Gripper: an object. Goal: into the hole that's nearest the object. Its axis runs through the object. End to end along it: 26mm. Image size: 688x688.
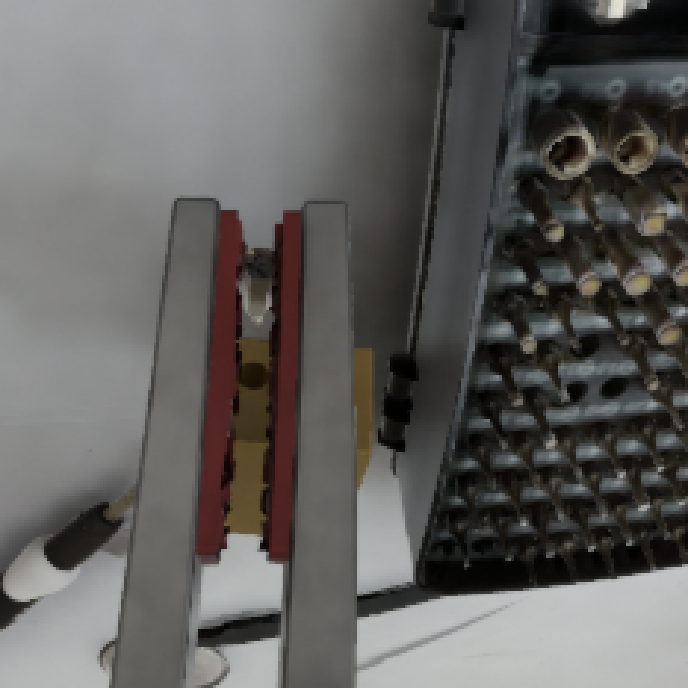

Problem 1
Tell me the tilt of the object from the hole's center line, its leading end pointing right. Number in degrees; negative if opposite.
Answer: 0
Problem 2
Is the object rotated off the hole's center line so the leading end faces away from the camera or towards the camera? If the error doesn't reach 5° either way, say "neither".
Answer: away
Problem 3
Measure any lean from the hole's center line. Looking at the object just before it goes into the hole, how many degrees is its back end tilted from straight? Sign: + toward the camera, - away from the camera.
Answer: +20°
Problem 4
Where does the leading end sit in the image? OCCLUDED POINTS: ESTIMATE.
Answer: [254, 319]
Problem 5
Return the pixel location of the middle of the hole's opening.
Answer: [253, 375]
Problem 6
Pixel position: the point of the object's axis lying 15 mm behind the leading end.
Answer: [257, 289]
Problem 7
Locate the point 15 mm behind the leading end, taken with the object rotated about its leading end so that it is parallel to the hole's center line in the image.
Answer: [261, 256]
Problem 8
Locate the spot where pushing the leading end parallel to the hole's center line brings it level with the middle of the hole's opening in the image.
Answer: [248, 373]
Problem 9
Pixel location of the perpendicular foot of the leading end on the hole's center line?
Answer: [259, 322]
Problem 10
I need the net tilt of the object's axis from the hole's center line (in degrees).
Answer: 20
